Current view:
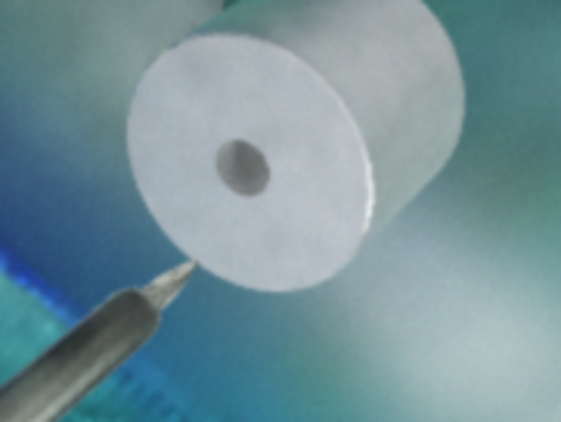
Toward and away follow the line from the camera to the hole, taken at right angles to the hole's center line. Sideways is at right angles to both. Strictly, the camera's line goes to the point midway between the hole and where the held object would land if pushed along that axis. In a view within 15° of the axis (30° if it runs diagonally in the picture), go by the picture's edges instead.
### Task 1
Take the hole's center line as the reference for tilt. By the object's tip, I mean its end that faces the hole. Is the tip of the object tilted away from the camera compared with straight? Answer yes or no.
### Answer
no
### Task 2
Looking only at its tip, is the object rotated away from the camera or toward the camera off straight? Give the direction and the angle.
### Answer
Toward the camera, 2°
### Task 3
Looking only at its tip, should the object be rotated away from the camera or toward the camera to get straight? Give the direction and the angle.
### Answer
Away from the camera, 2°
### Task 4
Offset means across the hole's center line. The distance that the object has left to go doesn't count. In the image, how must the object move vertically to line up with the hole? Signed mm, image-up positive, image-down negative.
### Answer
+6.6 mm
